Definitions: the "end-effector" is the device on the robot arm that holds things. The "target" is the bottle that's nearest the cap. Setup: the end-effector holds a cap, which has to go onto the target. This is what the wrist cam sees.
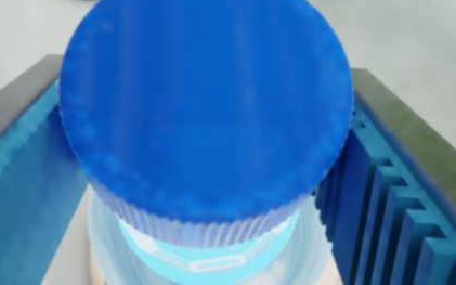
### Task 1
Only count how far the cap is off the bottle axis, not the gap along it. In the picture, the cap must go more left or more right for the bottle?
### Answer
More left
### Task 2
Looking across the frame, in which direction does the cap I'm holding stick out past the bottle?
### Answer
To the right.
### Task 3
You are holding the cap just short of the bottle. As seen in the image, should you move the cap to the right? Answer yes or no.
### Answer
No
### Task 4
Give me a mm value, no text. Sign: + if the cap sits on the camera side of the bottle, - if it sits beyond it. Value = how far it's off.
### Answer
-4.9
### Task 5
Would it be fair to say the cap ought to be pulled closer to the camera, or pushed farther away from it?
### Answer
pulled
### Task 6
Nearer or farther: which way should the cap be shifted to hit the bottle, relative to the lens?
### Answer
Nearer
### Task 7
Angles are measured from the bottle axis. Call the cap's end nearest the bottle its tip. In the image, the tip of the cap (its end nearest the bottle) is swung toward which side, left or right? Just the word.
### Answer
left
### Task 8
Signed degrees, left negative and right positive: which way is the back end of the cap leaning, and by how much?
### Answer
+5°
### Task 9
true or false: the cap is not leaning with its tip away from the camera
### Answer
true
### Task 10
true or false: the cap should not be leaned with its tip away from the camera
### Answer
false
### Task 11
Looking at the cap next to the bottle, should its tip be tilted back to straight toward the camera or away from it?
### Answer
Its tip should be tilted back away from the camera.
